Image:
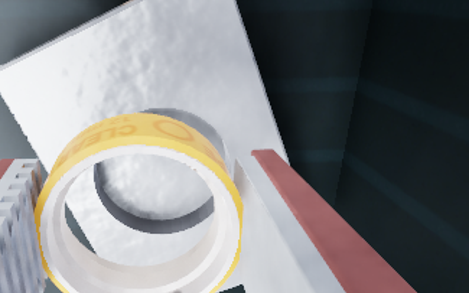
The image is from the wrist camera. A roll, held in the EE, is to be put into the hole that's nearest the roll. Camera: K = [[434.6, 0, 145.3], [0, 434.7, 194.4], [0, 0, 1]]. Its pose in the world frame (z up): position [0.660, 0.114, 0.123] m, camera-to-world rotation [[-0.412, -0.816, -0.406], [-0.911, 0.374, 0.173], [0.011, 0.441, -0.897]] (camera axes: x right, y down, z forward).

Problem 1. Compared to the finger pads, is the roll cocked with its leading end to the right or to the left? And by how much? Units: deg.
0 degrees
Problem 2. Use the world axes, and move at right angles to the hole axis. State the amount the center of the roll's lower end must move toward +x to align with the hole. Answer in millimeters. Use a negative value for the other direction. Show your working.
Move to the right ≈ 5.2 mm, along [-0.36, -0.93, 0.00]
Move away from the viewer ≈ 8.5 mm, along [-0.93, 0.36, 0.00]
x: 5.2 × -0.36 + 8.5 × -0.93 = -9.8 mm
Answer: -9.8
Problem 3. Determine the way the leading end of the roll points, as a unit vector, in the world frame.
[0.00, 0.01, -1.00]
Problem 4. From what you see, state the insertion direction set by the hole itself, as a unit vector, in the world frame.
[0.00, 0.00, -1.00]
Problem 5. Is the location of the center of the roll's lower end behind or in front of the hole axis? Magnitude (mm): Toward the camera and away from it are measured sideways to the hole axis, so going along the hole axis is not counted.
8.5 mm in front
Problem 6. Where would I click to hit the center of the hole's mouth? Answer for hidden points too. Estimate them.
[161, 175]
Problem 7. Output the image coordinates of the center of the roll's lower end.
[139, 201]
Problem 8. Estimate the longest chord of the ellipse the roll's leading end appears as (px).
183
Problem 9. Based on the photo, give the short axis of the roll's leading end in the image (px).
163
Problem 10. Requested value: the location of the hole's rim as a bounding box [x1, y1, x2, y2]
[93, 107, 230, 234]
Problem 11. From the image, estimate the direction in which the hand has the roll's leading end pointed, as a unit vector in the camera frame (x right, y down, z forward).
[-0.02, -0.44, 0.90]
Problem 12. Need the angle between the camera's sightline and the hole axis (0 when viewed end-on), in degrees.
24
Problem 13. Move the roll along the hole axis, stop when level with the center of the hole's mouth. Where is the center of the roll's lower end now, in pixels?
[139, 145]
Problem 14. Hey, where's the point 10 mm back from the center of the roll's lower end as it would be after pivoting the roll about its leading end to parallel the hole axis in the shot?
[139, 228]
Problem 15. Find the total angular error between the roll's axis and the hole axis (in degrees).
0
